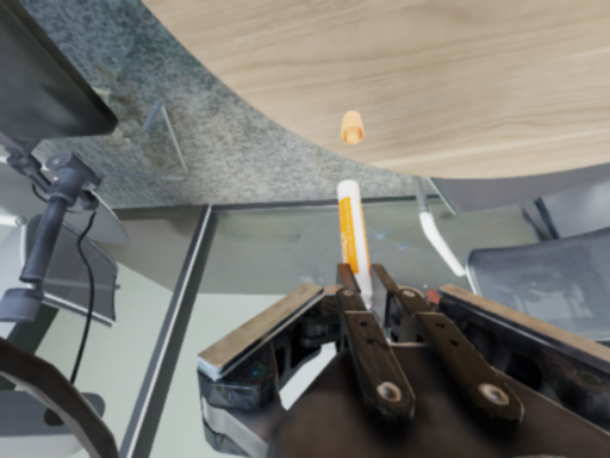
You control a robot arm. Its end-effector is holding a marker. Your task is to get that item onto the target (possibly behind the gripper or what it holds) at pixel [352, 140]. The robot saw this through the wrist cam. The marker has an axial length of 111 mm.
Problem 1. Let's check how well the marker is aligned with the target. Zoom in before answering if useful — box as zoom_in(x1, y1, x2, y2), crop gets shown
zoom_in(280, 110, 400, 230)
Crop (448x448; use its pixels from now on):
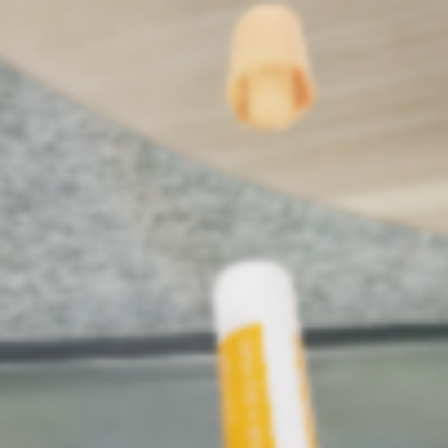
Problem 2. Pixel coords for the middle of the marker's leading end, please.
[252, 287]
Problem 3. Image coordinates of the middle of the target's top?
[271, 113]
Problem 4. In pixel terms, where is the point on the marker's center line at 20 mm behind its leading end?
[260, 358]
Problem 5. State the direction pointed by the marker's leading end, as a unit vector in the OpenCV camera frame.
[0.01, -0.84, 0.54]
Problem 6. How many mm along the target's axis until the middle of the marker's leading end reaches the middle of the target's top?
33.8 mm
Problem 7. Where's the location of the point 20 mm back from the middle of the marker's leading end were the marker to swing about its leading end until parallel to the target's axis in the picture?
[254, 359]
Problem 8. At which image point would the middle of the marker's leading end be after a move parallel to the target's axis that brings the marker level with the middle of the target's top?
[249, 180]
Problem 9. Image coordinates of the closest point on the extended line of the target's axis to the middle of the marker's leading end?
[276, 223]
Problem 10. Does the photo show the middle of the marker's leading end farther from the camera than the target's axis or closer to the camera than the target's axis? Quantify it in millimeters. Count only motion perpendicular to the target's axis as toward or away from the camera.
19.0 mm farther
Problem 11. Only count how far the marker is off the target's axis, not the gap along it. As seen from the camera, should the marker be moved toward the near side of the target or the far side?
near
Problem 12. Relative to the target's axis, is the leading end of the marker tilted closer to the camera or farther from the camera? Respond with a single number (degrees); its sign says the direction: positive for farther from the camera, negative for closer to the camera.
1
